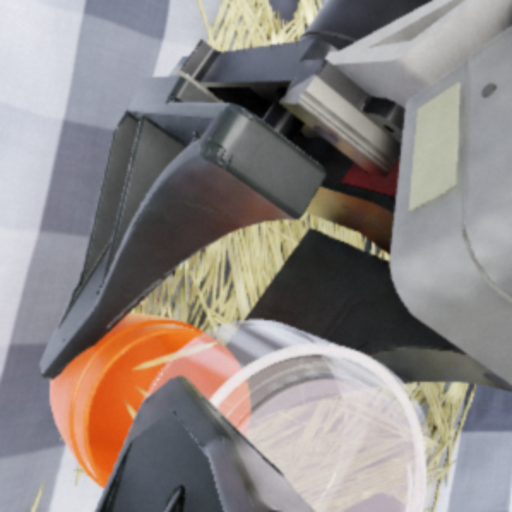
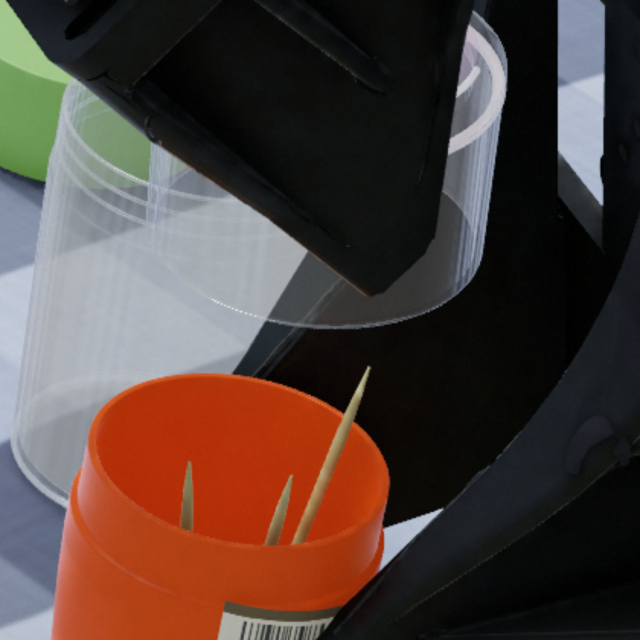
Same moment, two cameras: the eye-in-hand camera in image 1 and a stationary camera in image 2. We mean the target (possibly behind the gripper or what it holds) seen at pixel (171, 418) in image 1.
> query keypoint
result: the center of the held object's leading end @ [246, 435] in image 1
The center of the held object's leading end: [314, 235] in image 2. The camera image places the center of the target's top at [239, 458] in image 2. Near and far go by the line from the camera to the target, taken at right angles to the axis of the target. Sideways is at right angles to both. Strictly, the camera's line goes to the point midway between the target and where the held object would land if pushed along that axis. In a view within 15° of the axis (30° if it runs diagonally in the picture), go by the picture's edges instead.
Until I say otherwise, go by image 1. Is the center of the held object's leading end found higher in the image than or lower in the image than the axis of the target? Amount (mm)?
5.1 mm higher
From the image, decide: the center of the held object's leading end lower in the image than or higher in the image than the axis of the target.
Higher
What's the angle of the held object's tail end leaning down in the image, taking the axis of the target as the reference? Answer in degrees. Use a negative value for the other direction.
5
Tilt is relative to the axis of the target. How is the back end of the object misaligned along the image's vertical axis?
Tilted down
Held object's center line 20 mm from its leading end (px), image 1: [288, 470]
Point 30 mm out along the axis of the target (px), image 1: [219, 449]
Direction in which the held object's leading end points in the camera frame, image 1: [-0.39, 0.00, 0.92]
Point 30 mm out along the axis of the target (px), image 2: [272, 286]
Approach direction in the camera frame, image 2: [-0.13, 0.83, 0.54]
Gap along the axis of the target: 38.1 mm
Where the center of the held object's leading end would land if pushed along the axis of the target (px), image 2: [270, 453]
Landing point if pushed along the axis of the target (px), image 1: [181, 398]
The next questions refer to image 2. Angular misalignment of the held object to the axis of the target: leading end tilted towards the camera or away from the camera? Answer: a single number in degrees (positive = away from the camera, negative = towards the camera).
2
